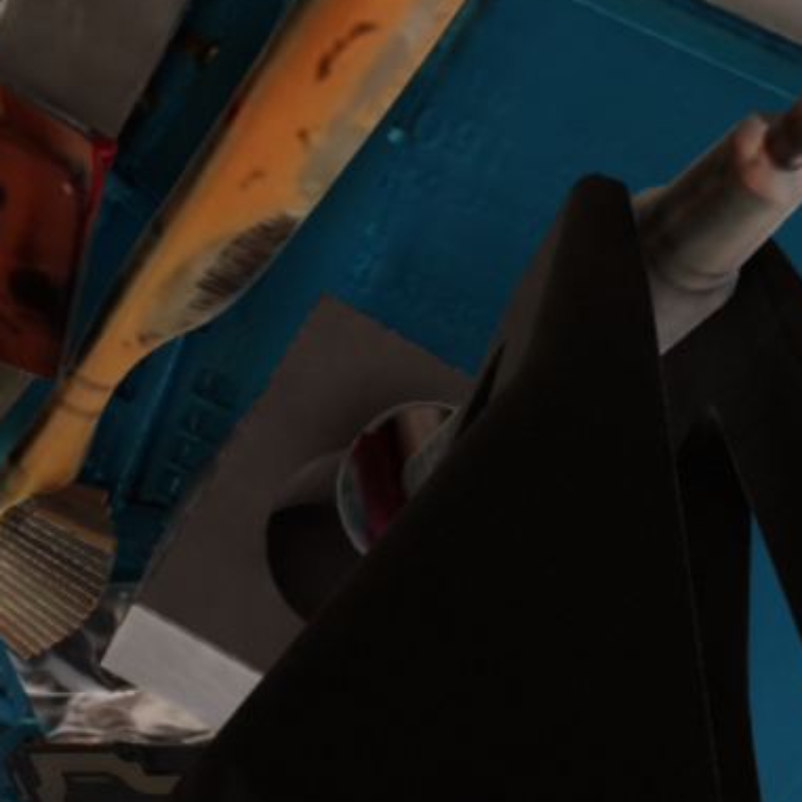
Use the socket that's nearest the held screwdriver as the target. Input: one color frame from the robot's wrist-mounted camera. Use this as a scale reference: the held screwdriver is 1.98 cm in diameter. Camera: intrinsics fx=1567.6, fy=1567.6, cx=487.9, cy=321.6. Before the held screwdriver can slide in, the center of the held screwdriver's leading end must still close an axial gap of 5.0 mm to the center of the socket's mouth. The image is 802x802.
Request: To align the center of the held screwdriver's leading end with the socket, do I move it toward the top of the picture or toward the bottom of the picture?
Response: Down
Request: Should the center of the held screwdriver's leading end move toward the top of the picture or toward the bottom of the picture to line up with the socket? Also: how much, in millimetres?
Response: 4.7 mm down
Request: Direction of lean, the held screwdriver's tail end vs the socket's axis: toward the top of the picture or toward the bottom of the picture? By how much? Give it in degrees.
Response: 1.1 degrees up
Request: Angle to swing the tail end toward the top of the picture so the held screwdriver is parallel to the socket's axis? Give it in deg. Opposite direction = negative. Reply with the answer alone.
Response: -1.1
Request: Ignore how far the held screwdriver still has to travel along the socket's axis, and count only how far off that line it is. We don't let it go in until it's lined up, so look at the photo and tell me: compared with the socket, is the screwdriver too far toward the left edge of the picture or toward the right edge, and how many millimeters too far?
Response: Toward the right edge, 5.4 mm
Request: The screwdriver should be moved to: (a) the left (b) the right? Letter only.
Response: a
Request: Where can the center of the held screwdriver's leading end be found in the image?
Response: (418, 497)
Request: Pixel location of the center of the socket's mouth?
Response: (362, 543)
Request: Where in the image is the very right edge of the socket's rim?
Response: (456, 549)
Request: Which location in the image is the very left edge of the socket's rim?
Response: (265, 537)
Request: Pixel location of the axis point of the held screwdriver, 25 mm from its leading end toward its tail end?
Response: (479, 439)
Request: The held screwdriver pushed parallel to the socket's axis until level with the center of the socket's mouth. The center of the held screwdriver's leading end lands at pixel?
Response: (407, 507)
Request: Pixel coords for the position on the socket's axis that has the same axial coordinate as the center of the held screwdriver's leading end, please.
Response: (372, 534)
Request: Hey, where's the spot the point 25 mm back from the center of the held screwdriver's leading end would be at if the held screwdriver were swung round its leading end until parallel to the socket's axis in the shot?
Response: (479, 443)
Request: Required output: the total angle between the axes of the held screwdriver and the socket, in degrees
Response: 1.1
